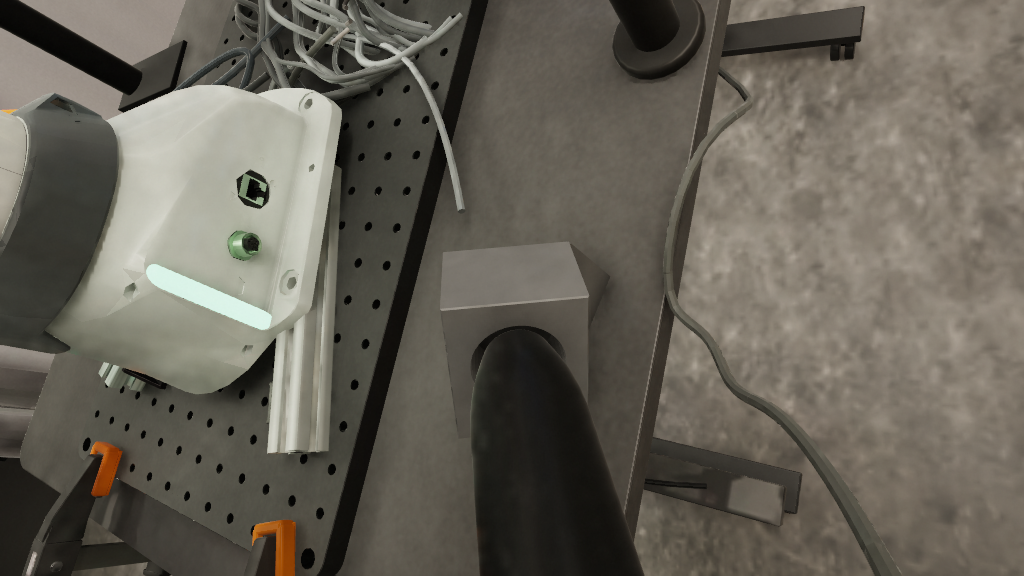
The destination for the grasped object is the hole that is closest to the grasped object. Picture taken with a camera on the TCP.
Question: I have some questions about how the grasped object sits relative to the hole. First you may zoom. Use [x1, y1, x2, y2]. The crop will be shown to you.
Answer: [240, 136, 680, 576]
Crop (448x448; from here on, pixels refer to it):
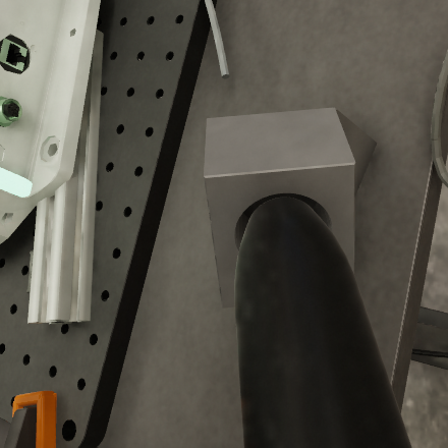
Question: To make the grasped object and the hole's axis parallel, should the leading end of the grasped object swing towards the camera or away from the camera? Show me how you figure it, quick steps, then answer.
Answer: If it were straight, the grasped object would be seen about 37° from end-on
It's seen about 38° from end-on
Its rear end leans 38 - 37 = 1° away from the camera, so its leading end points towards the camera
Answer: Away
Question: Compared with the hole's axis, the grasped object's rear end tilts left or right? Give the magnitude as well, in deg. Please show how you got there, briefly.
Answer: Leading end at x=282, y=222
50 mm back along its center line: x=301, y=327
If it were straight, that would be at x=296, y=324
The difference has a component of 4.1 px right
At about 3.41 px/mm, that's 4.1 / 3.41 = 1.2 mm
Its rear end leans asin(1.2 / 50) = 1° that way, so its leading end points left
Answer: Right, 1°
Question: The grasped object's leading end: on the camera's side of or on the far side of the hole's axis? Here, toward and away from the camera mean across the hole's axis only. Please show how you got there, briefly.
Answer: Leading end at x=282, y=222, hole at x=283, y=234
Gap along the axis ≈ 12.1 mm
Pushed straight in, it lands at x=279, y=203
Its miss has a component of 30.8 px towards the camera
Scale that way ≈ 2.07 px/mm
Offset = 30.8 / 2.07 = 14.9 mm
Answer: Camera's side
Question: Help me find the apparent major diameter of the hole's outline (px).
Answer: 99 px
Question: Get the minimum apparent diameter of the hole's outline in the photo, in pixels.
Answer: 79 px
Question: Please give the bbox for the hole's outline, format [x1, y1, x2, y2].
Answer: [234, 193, 332, 272]
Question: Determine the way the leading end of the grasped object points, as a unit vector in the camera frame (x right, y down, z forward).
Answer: [-0.11, -0.52, 0.85]
